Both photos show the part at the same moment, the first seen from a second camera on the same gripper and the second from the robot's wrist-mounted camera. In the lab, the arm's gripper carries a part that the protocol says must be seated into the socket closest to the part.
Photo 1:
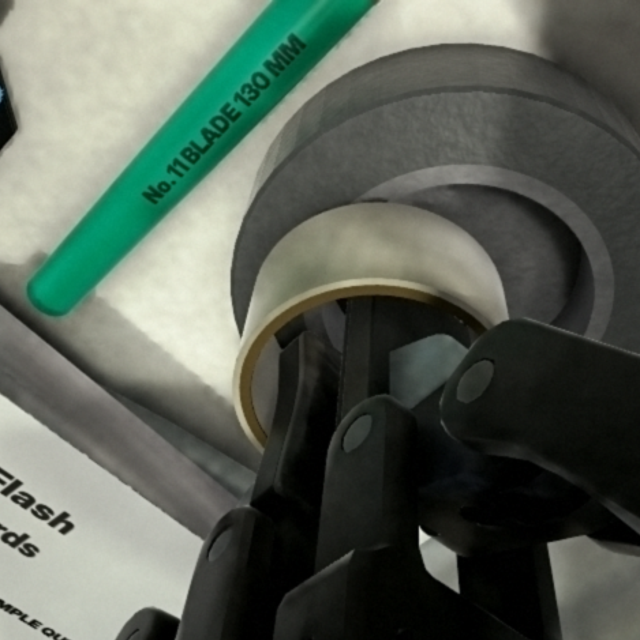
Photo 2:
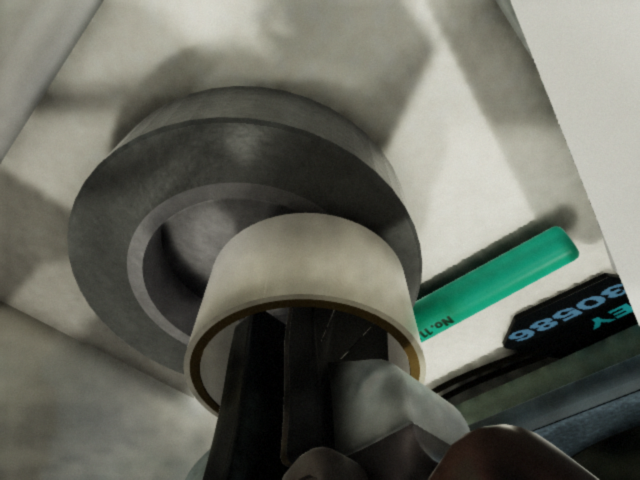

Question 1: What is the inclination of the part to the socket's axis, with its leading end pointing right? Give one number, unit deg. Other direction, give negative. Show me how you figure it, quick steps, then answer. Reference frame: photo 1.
Leading end at (378, 315)
10 mm back along its center line: (377, 349)
If it were straight, that would be at (377, 349)
The difference has a component of 0.2 px right
At about 5.94 px/mm, that's 0.2 / 5.94 = 0.0 mm
Its rear end leans asin(0.0 / 10) = 0° that way
Final answer: 0
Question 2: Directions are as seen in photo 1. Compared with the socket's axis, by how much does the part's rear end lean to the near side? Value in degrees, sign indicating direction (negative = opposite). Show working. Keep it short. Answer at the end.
If it were straight, the part would be seen about 36° from end-on
It's seen about 35° from end-on
Its rear end leans 36 - 35 = 1° to the near side, so its leading end points to the far side
Final answer: 1
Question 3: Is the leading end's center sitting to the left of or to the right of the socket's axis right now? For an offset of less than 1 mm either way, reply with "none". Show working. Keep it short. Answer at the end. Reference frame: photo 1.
Leading end at (378, 315), socket at (457, 306)
Gap along the axis ≈ 2.1 mm
Pushed straight in, it lands at (378, 308)
Its miss has a component of 78.1 px left
Scale that way ≈ 5.58 px/mm
Offset = 78.1 / 5.58 = 14.0 mm
Final answer: left
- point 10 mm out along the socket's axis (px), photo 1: (460, 340)
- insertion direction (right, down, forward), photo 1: [0.02, -0.59, 0.81]
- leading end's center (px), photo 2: (308, 293)
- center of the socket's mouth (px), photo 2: (249, 287)
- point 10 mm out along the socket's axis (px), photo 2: (242, 318)
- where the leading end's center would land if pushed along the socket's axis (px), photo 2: (308, 287)
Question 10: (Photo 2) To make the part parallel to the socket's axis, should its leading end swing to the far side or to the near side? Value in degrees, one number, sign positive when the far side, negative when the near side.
1
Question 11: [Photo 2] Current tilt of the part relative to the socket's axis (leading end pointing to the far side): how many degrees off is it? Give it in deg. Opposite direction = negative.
-1
